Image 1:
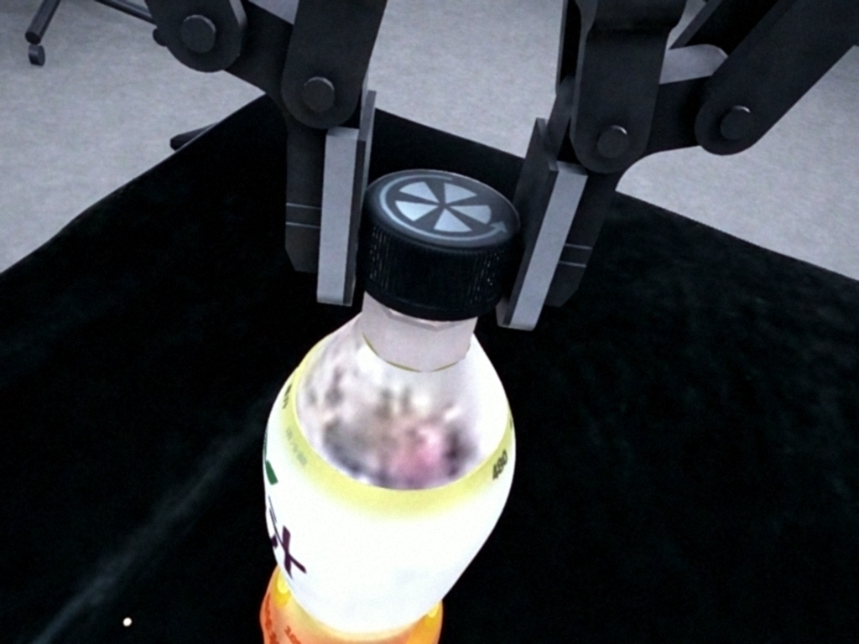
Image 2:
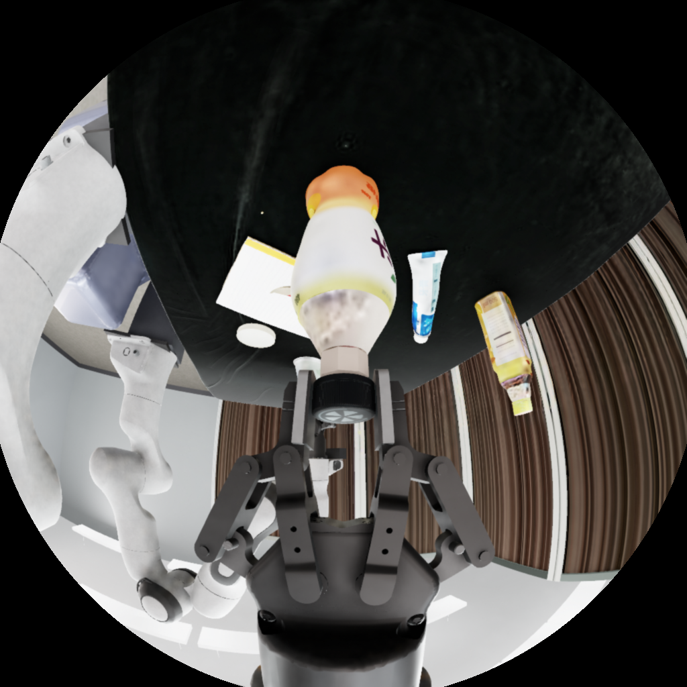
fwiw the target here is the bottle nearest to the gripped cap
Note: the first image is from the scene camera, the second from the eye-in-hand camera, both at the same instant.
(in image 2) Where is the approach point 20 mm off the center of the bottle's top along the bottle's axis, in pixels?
x=344, y=416

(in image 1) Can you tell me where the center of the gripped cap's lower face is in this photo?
x=429, y=273

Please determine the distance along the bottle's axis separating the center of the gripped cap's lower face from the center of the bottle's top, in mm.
4.2 mm

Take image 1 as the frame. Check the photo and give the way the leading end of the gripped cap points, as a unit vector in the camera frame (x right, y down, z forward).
[-0.17, 0.77, 0.62]

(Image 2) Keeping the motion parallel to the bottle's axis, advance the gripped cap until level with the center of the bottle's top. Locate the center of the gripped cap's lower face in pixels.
x=343, y=378

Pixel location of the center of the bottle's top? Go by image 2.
x=343, y=378

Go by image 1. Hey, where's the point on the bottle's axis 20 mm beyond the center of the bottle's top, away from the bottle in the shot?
x=443, y=211

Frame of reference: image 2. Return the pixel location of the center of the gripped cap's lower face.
x=343, y=386

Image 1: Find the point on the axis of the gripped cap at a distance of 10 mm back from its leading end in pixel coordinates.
x=438, y=232

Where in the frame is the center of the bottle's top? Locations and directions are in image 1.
x=426, y=287

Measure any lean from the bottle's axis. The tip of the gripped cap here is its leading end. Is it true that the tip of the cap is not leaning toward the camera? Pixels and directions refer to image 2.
Yes

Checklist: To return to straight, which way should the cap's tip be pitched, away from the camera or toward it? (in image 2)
The tip should be pitched 6° toward the camera.

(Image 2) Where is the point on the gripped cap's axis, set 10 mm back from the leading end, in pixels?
x=343, y=404

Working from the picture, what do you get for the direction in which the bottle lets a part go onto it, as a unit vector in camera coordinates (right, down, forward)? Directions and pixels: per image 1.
[-0.17, 0.70, 0.70]

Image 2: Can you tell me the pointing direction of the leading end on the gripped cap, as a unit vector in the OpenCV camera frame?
[0.00, -0.83, 0.55]

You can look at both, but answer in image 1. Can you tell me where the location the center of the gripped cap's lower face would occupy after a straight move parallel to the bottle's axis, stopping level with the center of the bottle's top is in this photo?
x=426, y=288

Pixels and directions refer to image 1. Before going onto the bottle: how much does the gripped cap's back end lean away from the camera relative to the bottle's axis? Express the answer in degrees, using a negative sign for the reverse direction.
+6

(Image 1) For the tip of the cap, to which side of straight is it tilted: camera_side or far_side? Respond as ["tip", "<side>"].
["tip", "camera_side"]
